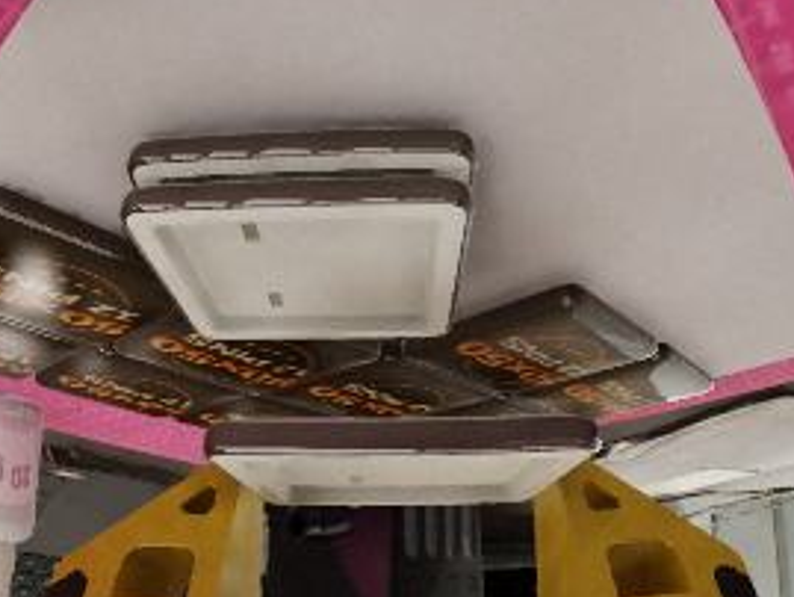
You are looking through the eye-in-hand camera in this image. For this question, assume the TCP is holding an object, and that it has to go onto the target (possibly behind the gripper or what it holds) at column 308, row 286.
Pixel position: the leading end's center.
(400, 446)
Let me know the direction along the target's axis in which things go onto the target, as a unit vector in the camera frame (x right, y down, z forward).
[-0.01, -0.91, 0.42]
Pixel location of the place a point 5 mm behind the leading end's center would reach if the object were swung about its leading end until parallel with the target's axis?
(400, 478)
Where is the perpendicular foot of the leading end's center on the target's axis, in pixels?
(303, 442)
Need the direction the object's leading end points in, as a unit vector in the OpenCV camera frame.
[0.00, -0.91, 0.41]
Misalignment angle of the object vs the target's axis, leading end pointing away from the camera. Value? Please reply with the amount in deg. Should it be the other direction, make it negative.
-0.2
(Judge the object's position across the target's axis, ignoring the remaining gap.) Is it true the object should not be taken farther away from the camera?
Yes
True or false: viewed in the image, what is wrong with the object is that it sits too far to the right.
True
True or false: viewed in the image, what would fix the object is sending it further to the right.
False
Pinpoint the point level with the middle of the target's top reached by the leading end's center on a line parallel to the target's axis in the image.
(397, 294)
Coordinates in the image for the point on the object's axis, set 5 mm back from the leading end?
(400, 478)
